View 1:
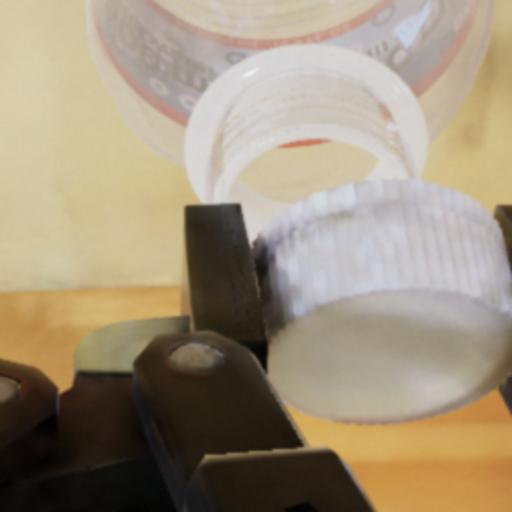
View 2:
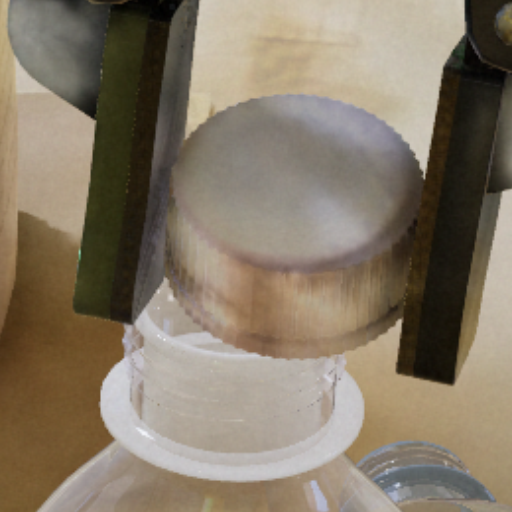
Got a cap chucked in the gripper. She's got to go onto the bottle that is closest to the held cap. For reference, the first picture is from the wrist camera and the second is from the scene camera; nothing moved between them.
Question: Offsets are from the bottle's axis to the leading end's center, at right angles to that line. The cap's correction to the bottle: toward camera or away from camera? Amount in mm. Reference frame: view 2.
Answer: Away from camera, 2.0 mm.
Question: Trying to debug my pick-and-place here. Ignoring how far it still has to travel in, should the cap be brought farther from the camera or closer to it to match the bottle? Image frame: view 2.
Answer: Farther
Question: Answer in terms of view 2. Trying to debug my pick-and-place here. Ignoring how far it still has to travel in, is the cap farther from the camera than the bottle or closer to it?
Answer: Closer
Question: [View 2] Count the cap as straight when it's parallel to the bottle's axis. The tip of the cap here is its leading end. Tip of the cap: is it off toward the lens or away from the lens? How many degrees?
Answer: Away from the lens, 16°
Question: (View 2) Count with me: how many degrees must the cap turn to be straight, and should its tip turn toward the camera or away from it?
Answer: 16 degrees, toward the camera.
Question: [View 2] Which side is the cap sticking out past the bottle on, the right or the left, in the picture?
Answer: right
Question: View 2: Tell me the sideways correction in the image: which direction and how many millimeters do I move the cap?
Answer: Left, 6.4 mm
